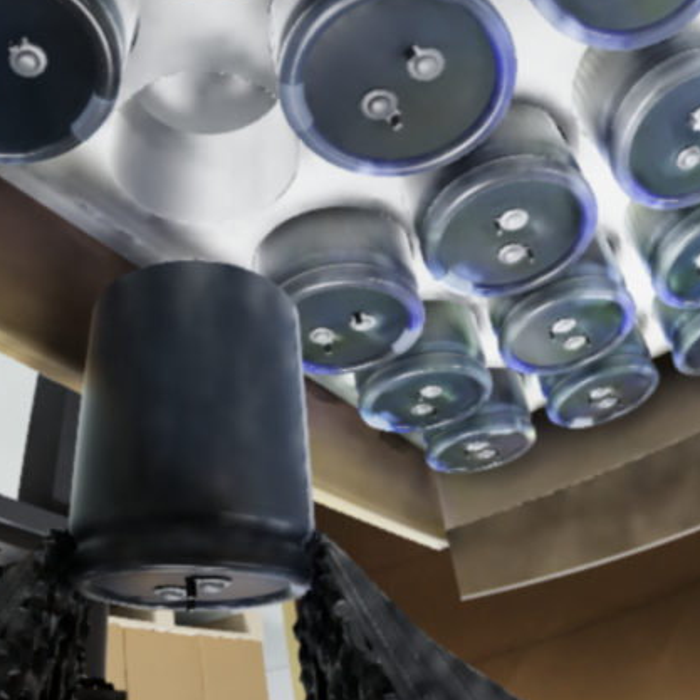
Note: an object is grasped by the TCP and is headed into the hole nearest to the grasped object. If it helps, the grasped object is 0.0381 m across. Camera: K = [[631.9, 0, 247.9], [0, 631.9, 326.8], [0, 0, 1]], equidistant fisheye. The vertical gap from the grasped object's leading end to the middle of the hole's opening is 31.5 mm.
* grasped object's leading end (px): (195, 321)
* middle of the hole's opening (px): (203, 155)
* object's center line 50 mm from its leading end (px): (191, 593)
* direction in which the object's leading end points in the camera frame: [-0.03, -0.83, 0.56]
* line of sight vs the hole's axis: 38°
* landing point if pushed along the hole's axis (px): (200, 206)
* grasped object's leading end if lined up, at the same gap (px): (197, 271)
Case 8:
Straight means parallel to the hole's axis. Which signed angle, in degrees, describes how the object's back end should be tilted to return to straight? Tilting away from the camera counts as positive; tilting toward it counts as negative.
-2°
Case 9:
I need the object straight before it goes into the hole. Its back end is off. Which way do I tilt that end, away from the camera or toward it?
Toward the camera.
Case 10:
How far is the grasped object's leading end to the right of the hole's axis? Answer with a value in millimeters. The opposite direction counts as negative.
0.0
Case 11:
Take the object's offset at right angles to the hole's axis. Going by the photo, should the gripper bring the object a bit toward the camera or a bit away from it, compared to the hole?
A bit toward the camera, 14.2 mm.
